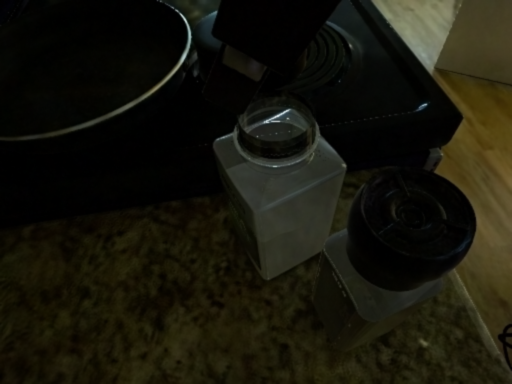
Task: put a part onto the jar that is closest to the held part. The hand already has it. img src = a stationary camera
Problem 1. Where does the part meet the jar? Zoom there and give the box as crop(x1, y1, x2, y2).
crop(120, 0, 350, 230)
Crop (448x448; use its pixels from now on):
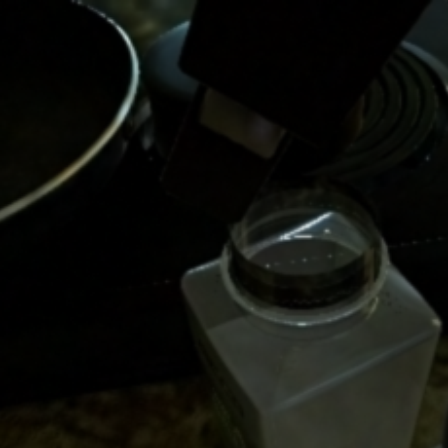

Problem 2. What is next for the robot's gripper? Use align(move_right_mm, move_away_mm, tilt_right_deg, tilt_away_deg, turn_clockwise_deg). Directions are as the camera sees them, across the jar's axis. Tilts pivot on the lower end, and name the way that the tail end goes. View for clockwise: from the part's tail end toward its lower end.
align(11.3, 1.8, 1, -4, 0)

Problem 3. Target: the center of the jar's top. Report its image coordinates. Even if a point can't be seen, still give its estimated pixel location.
(302, 221)

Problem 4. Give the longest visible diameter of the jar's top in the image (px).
157 px

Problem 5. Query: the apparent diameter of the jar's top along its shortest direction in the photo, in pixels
106 px

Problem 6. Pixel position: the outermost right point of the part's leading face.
(361, 116)

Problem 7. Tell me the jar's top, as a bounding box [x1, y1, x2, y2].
[225, 172, 382, 279]

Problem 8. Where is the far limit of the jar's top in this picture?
(298, 172)

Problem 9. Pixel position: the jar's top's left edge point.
(224, 227)

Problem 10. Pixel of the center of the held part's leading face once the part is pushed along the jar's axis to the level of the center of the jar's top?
(266, 228)

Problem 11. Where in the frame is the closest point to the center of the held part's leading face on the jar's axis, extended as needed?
(300, 118)

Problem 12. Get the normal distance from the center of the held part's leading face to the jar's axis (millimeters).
11.5 mm
